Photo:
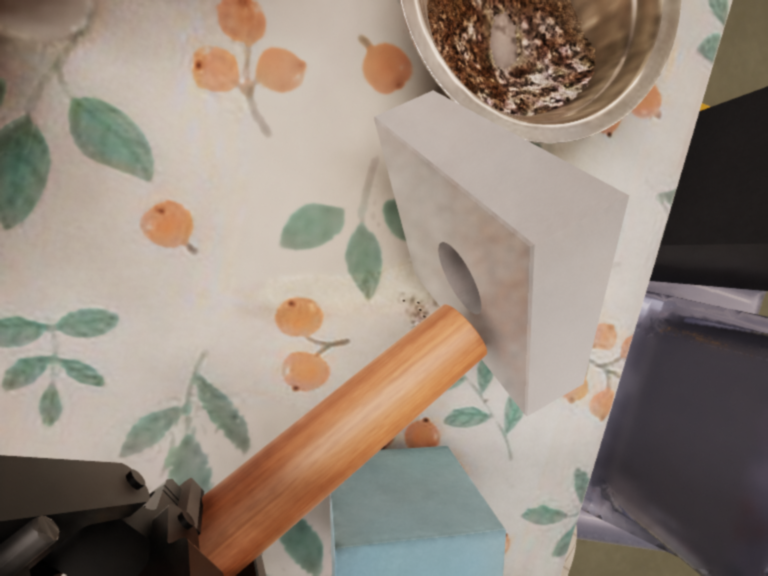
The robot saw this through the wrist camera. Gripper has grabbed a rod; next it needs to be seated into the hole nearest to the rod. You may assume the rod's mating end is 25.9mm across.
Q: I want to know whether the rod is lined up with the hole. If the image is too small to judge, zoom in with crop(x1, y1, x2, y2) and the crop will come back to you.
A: crop(250, 210, 580, 540)
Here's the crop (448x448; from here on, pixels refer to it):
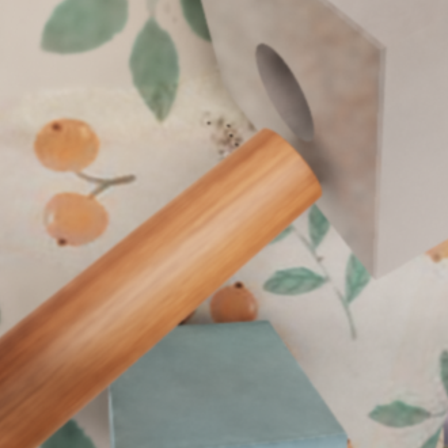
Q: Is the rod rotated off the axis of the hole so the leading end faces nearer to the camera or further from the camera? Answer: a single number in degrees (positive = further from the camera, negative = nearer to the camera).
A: 0
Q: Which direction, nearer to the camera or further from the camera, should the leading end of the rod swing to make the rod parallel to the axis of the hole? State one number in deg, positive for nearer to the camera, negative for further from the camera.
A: 0
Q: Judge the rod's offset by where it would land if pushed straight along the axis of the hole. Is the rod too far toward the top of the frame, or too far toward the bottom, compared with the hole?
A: Too far toward the bottom
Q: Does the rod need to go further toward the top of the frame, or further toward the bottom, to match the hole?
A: Further toward the top
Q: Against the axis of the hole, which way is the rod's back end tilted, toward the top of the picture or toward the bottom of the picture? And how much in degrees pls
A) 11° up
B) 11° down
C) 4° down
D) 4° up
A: B
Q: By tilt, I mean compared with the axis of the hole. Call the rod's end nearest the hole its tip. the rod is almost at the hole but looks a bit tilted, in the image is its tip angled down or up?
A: its tip is angled up.
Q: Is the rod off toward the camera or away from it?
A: away
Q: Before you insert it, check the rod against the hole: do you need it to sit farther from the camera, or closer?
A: Closer
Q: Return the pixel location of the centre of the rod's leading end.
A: (291, 161)
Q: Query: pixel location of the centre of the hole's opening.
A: (283, 92)
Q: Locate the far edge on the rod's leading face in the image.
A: (280, 164)
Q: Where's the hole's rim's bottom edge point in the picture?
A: (310, 141)
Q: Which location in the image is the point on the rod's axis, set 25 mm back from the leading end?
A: (224, 217)
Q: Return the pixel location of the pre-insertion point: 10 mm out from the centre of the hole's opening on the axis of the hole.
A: (252, 109)
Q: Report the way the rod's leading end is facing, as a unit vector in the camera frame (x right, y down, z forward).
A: [0.78, -0.61, 0.15]
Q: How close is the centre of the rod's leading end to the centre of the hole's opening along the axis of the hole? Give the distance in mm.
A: 5 mm
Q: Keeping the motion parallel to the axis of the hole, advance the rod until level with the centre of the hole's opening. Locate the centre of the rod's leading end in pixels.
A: (307, 152)
